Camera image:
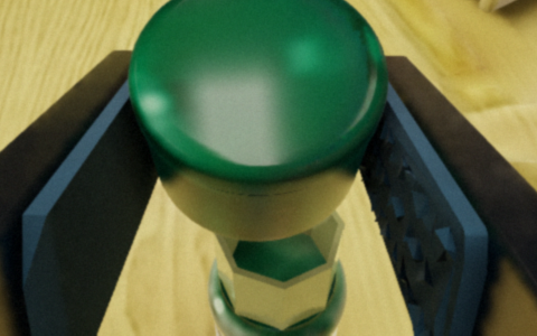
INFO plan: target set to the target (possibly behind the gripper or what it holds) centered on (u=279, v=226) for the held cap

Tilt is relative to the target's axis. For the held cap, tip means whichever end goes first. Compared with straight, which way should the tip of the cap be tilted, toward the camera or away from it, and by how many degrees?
Toward the camera, 11.8°
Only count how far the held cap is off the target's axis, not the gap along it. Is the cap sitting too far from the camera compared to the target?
No
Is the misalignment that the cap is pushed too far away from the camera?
No
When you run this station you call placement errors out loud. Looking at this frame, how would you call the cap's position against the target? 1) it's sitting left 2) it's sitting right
1
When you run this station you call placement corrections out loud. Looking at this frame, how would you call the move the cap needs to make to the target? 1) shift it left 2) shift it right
2
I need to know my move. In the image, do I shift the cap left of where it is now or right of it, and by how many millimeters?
Right of it, 4.3 mm
